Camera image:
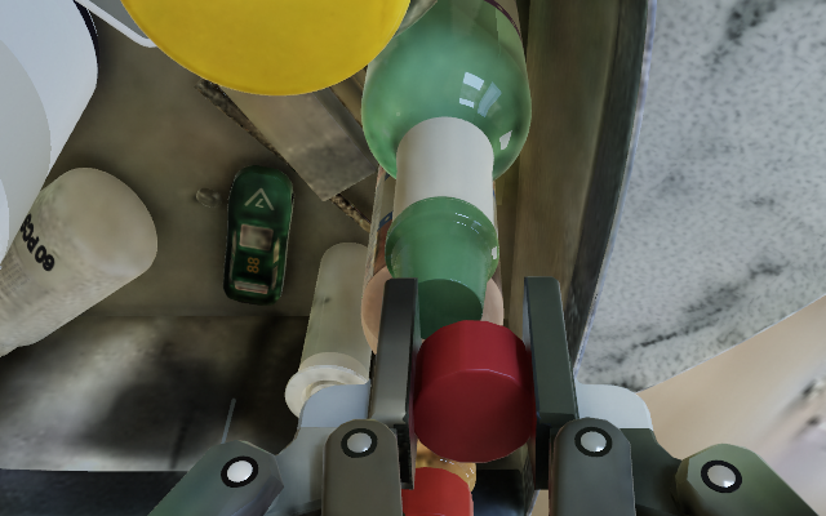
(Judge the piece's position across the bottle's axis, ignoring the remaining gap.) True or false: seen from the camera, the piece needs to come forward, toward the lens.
True

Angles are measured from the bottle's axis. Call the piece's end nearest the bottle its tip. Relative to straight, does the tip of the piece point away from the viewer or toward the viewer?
away

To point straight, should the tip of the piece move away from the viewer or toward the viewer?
toward

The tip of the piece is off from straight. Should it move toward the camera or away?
toward

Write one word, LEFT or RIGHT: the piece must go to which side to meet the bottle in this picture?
LEFT
